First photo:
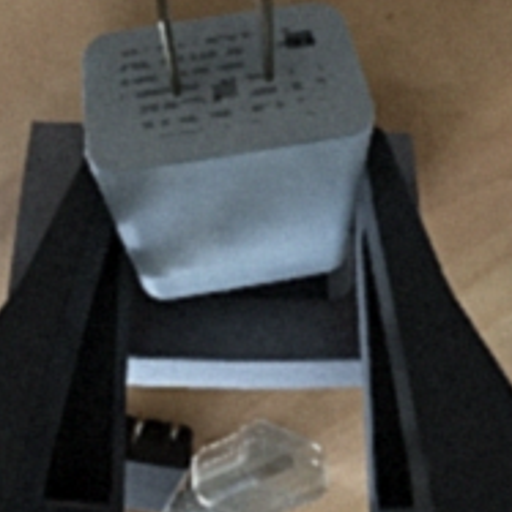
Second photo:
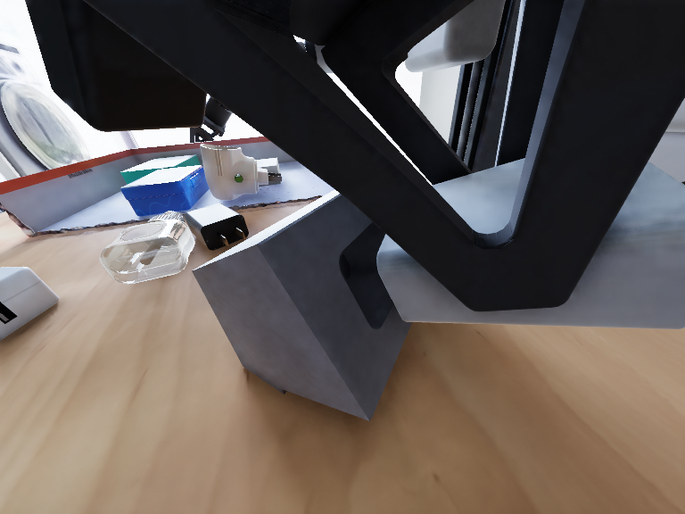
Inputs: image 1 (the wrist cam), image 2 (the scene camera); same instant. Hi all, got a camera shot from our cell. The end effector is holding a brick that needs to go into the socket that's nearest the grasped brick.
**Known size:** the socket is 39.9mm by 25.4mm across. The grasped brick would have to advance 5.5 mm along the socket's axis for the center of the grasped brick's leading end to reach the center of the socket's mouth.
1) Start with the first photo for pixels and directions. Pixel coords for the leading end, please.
(237, 229)
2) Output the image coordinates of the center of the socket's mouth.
(253, 237)
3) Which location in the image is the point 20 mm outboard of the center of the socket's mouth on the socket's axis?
(260, 200)
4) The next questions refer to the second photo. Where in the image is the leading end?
(403, 251)
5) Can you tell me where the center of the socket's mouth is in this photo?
(385, 260)
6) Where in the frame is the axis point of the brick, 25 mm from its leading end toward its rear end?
(498, 237)
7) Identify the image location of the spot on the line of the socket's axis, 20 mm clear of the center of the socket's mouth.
(450, 249)
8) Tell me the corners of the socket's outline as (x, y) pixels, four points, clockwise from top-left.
(333, 259), (392, 203), (416, 261), (375, 337)
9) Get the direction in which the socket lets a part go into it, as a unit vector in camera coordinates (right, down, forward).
[-0.74, 0.17, 0.66]
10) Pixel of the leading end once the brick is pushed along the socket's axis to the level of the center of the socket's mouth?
(388, 254)
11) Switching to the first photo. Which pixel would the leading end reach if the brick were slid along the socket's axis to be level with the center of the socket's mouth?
(236, 238)
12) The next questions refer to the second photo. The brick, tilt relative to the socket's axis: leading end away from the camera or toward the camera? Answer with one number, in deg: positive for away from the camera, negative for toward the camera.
-7
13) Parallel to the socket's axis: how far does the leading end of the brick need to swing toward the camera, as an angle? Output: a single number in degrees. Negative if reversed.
-7
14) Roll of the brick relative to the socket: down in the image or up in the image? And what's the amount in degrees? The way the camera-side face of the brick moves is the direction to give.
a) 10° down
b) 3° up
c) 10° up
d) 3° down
a
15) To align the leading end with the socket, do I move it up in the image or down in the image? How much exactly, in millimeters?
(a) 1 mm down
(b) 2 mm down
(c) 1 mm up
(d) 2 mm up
b
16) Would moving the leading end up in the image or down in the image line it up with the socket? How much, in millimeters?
2 mm down
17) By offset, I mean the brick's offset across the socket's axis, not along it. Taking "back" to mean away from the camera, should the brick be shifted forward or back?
forward
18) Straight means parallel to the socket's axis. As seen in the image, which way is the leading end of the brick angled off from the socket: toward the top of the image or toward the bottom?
top
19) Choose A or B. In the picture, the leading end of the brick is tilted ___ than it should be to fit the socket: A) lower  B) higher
B
